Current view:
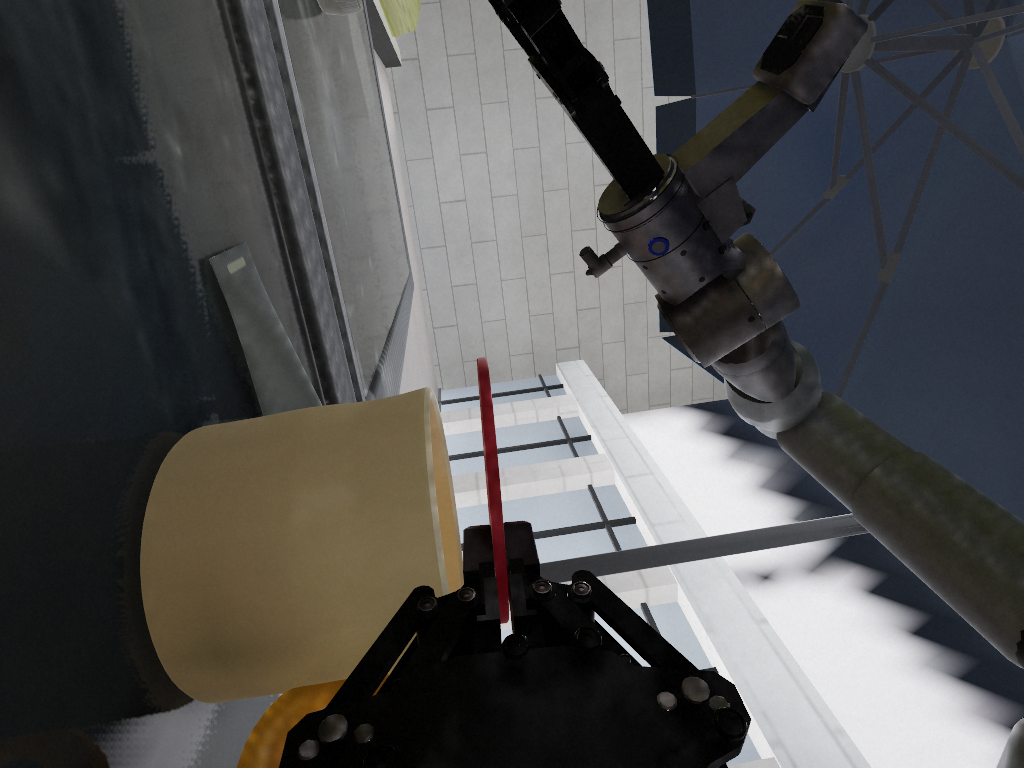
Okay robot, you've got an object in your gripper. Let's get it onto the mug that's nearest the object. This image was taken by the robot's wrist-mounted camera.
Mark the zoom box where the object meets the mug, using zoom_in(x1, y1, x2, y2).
zoom_in(180, 218, 730, 768)
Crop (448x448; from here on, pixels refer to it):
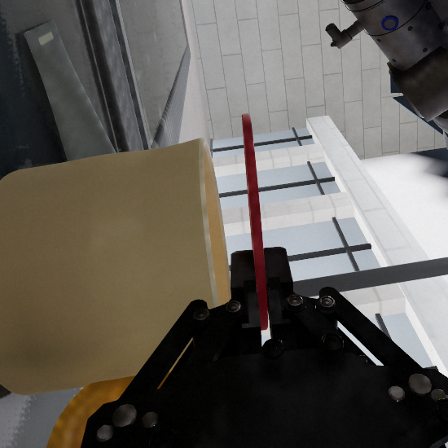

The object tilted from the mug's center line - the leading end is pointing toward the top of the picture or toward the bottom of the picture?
Up

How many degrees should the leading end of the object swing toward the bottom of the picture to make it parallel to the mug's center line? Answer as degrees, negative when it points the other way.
3.5

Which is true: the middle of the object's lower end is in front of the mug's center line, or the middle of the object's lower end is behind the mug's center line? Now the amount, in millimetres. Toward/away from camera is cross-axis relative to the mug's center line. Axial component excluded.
Can't tell exactly from this view: somewhere between 17 mm in front and 8 mm behind. I'd look again from closer, or from another side.

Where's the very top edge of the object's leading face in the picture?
(241, 116)

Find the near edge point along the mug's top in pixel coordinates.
(211, 250)

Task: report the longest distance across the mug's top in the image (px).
232

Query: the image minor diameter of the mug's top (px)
15

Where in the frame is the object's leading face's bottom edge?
(259, 328)

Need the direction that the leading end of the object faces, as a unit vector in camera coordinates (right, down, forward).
[-0.99, 0.08, -0.06]

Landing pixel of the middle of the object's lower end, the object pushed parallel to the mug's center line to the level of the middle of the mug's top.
(217, 223)
